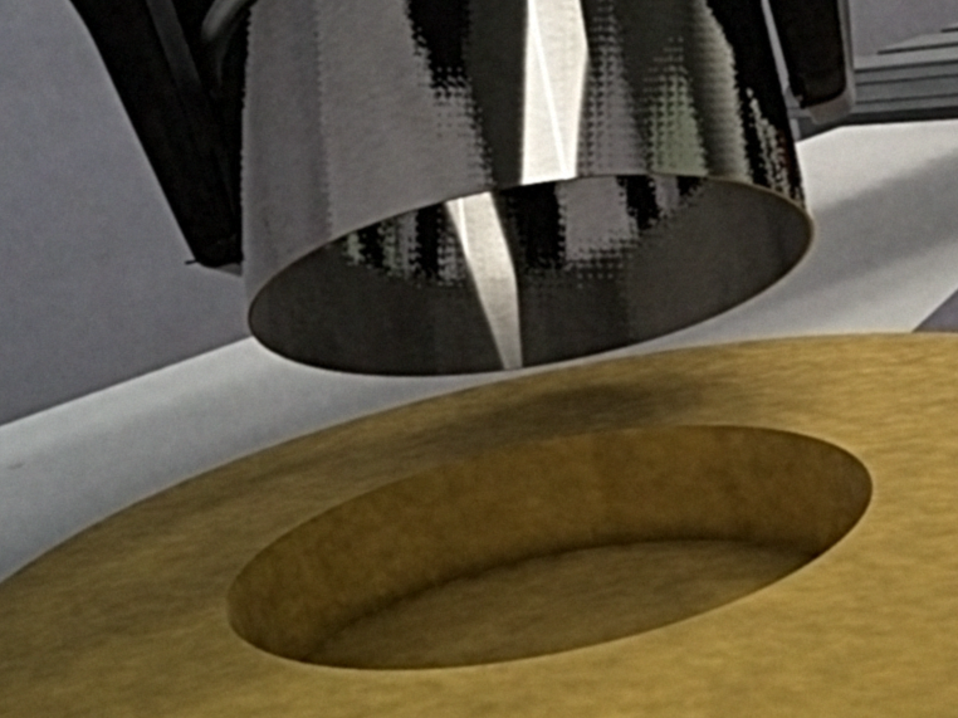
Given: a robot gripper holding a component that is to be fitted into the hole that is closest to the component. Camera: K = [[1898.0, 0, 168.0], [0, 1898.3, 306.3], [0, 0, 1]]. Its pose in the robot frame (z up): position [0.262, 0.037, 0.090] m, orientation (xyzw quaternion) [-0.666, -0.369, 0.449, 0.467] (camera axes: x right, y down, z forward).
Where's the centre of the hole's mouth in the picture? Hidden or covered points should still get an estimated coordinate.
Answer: (535, 532)
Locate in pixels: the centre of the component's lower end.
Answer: (525, 288)
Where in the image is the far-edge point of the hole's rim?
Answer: (519, 446)
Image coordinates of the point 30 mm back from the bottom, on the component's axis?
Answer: (485, 59)
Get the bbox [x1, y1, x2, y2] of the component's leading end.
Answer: [247, 173, 814, 377]
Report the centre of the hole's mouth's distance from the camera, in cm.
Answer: 20.1 cm
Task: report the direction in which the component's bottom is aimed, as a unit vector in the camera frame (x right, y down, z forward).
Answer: [0.10, 0.94, -0.34]
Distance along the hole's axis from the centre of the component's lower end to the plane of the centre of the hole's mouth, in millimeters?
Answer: 19 mm
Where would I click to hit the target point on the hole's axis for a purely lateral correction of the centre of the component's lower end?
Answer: (493, 355)
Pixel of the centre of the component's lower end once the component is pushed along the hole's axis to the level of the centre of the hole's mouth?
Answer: (561, 444)
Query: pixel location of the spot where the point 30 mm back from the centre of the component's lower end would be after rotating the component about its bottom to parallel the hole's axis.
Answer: (467, 38)
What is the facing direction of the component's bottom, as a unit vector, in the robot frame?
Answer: [0.42, -0.28, -0.87]
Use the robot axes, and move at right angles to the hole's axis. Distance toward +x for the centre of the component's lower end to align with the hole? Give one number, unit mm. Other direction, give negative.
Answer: +25
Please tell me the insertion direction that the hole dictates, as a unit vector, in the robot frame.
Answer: [0.00, 0.00, -1.00]
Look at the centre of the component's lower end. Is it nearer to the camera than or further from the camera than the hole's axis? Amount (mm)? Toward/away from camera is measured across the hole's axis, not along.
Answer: further, 30 mm
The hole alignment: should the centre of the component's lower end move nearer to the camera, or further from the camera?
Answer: nearer
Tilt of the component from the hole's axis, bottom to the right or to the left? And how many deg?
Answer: left, 3 degrees
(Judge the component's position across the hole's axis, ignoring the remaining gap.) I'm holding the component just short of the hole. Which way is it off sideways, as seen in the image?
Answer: Right.
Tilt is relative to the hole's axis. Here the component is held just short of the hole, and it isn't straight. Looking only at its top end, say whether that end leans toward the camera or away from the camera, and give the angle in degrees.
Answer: Away from the camera, 30°
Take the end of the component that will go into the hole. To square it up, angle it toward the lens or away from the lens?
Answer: Away from the lens
